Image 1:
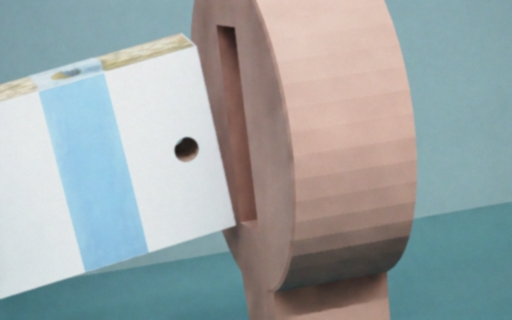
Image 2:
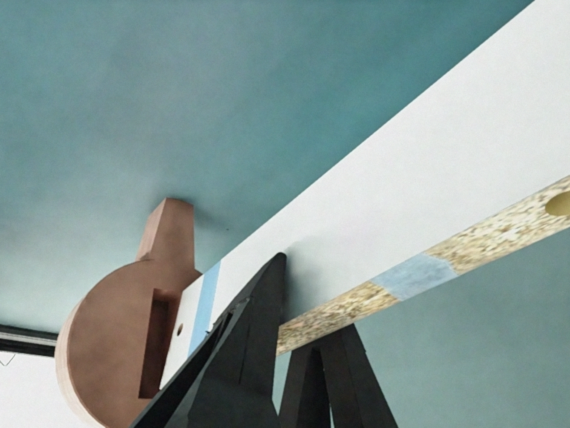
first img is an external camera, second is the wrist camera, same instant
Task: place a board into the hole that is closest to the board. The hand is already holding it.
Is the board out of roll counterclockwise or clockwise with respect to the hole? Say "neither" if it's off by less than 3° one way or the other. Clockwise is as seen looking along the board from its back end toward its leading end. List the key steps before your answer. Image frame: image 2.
Across its leading end, its midline runs from (172, 336) to (198, 344)
Matched to the hole, that would run from (171, 339) to (198, 342)
So it's rolled about 10° clockwise
=> Clockwise
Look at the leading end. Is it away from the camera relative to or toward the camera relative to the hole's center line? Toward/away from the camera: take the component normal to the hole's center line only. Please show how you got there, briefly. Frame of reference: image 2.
Image 2: leading end at (185, 340), hole at (163, 341)
Image 1: leading end at (209, 129), hole at (237, 127)
Let g be the gap along the axis, d the offset away from image 2's camera, and s the offset downward in image 2
s ≈ 3.7 mm
In image 2 it looks 10.7 mm out along the axis: 0.36 g + 0.93 d - 0.02 s = 10.7
In image 1 it looks 7.8 mm out along the axis: 0.96 g + 0.25 d + 0.08 s = 7.8
Solving: g = 5.3 mm, d = 9.5 mm
=> Away
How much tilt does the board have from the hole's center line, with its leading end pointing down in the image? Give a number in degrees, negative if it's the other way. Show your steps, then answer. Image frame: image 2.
Leading end at (185, 340)
50 mm back along its center line: (234, 308)
If it were straight, that would be at (231, 323)
The difference has a component of 12.6 px up in the image
At about 2.28 px/mm, that's 12.6 / 2.28 = 5.5 mm
Its back end leans asin(5.5 / 50) = 6° that way, so its leading end points down in the image
=> 6
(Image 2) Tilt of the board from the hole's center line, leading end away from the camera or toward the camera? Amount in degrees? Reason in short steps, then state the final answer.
Leading end at (185, 340)
50 mm back along its center line: (234, 308)
If it were straight, that would be at (231, 323)
The difference has a component of 8.8 px away from the camera
At about 1.96 px/mm, that's 8.8 / 1.96 = 4.5 mm
Its back end leans asin(4.5 / 50) = 5° that way, so its leading end points toward the camera
=> Toward, 5°
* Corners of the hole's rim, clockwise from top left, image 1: (216, 24), (234, 27), (259, 232), (240, 222)
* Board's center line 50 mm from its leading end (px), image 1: (32, 182)
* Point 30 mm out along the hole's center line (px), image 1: (129, 144)
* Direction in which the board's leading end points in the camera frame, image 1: [0.93, -0.28, 0.22]
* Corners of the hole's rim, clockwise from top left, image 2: (153, 288), (184, 293), (173, 399), (138, 398)
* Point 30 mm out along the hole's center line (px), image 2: (186, 332)
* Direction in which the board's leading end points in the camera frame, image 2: [-0.60, 0.48, 0.64]
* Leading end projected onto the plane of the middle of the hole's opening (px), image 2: (181, 342)
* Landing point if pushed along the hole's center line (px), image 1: (227, 126)
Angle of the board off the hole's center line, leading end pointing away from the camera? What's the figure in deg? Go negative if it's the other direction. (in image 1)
-3
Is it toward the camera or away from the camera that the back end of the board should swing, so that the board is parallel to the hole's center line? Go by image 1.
Toward
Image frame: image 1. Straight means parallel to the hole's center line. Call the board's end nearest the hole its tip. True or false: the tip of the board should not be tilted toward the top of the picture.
True
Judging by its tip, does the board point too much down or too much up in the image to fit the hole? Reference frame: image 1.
up
